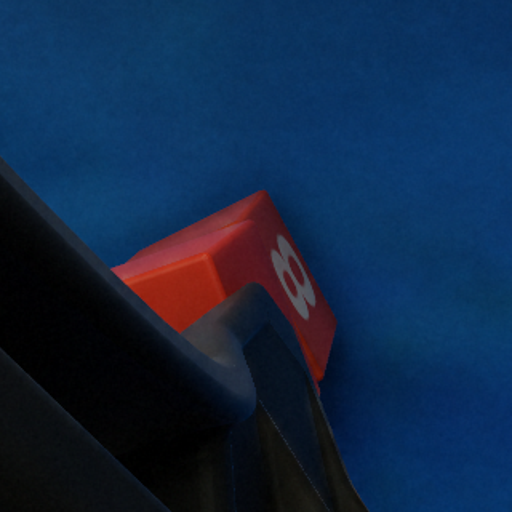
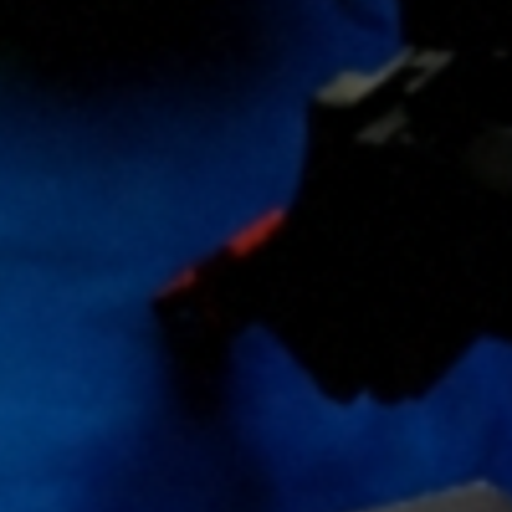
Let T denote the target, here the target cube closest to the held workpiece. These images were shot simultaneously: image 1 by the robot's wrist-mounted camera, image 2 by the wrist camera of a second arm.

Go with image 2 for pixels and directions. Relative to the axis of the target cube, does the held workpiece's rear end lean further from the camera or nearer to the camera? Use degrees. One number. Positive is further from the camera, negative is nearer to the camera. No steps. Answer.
-2
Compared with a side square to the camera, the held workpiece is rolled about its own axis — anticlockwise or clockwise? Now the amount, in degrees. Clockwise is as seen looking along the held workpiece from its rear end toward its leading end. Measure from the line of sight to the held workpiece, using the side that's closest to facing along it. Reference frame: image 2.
anticlockwise, 1°
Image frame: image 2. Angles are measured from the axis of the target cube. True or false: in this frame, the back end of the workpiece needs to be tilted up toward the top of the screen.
False
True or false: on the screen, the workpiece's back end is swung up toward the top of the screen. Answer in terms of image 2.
True
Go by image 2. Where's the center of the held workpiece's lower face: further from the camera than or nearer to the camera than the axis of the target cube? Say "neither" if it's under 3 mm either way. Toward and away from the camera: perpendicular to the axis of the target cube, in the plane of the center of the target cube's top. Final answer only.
neither
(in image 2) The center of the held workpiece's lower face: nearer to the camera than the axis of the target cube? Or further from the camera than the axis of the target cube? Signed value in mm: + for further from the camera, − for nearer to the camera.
1.6
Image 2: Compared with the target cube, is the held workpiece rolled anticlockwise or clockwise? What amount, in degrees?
clockwise, 6°
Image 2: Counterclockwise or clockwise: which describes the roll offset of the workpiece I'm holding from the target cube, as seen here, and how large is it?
Clockwise, 6°.
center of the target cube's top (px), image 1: (203, 336)
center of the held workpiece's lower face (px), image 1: (203, 332)
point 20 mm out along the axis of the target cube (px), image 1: (174, 380)
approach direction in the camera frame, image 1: [0.29, -0.17, 0.94]
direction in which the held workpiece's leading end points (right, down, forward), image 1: [0.34, -0.10, 0.94]
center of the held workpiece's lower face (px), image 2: (235, 285)
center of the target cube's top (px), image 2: (228, 294)
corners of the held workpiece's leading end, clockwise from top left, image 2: (191, 270), (241, 236), (278, 300), (228, 336)
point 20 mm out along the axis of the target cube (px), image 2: (256, 281)
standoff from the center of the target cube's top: 4.6 mm
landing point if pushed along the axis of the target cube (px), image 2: (229, 288)
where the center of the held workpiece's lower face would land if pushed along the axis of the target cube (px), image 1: (209, 323)
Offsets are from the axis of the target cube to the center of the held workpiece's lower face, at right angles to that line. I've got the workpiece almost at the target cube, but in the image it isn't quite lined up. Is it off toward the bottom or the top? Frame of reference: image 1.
top
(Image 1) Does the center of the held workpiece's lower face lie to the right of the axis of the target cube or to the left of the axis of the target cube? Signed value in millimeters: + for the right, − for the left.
1.0
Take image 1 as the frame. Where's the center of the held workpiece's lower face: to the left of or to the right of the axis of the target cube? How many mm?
right, 1.0 mm
